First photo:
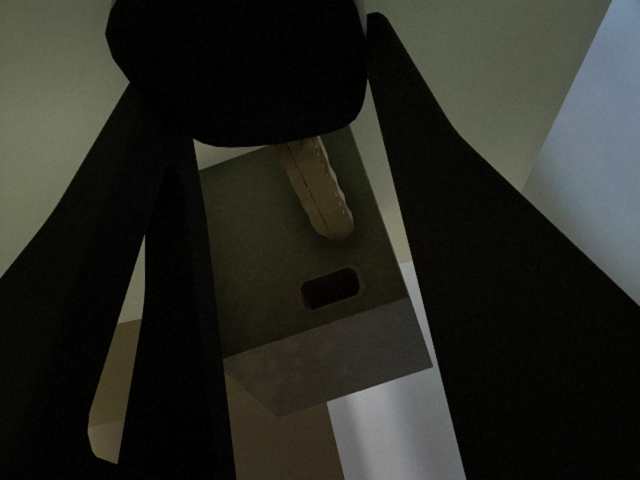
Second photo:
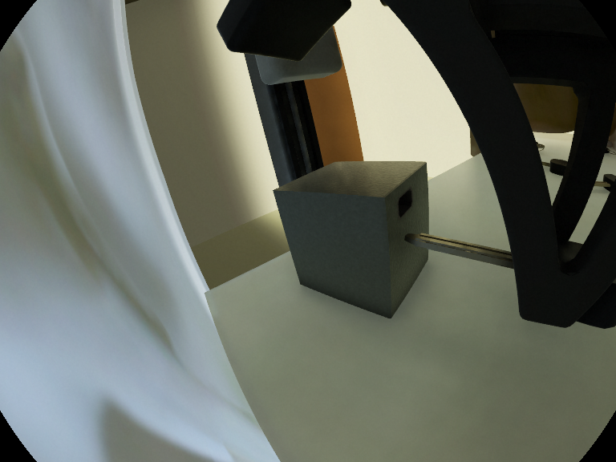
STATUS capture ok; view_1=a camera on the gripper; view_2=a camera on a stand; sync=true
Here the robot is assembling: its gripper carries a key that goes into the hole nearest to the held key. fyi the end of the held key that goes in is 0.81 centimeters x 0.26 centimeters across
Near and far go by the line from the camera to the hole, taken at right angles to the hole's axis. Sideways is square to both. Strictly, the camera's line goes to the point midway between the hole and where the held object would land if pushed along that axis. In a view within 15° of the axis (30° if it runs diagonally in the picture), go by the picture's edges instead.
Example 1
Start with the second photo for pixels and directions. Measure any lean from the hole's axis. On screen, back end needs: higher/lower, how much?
Higher, 2°
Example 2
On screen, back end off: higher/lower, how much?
Lower, 2°
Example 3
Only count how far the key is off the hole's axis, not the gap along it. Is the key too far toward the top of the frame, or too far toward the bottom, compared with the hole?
Too far toward the bottom
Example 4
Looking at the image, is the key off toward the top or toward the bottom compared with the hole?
It's off toward the bottom of the image.
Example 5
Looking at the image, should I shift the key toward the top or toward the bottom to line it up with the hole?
Shift it toward the top of the image.
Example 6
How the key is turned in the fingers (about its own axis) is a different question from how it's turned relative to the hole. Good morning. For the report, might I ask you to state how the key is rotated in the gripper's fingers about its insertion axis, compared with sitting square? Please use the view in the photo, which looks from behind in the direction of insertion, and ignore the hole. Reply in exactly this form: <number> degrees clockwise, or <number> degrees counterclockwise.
6 degrees clockwise
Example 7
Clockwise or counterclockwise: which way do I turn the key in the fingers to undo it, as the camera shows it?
counterclockwise
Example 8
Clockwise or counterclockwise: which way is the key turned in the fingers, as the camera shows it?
clockwise
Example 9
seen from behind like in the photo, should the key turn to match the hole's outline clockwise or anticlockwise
anticlockwise
